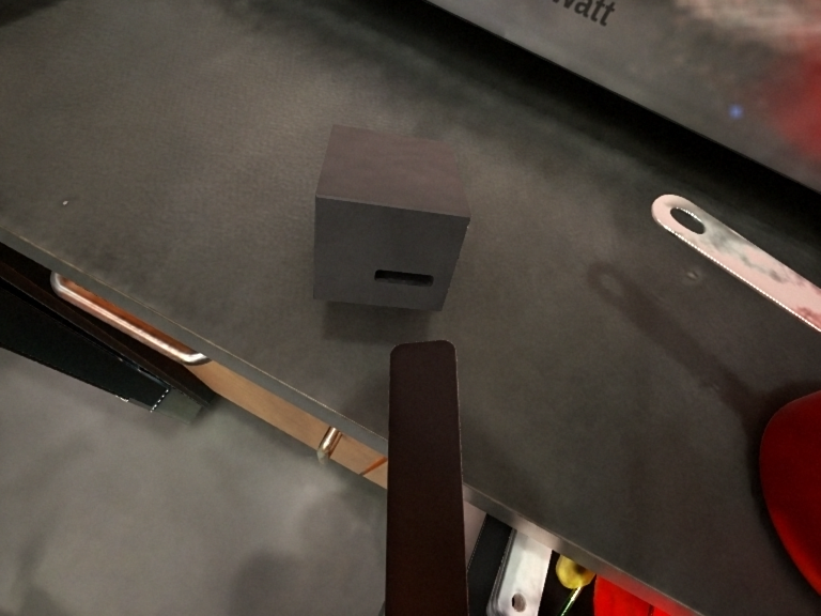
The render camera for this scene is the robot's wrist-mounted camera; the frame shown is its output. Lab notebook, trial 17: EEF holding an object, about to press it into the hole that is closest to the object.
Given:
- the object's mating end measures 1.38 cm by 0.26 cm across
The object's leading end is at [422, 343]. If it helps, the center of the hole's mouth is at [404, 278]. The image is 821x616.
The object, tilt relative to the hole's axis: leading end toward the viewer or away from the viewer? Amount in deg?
1° away
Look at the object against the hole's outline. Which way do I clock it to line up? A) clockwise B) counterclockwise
A
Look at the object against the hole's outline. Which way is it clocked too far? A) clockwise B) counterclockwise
B
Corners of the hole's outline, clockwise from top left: [375, 269], [434, 275], [431, 287], [373, 281]
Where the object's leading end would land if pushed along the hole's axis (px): [416, 275]
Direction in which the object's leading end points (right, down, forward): [0.01, -0.67, 0.74]
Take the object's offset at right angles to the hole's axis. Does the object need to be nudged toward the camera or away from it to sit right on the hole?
Away from it
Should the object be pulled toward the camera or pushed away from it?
pushed
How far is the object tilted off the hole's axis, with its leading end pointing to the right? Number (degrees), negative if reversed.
+3
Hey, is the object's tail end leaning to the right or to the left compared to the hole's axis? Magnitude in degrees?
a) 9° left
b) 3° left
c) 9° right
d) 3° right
b
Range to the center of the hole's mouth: 10.5 cm
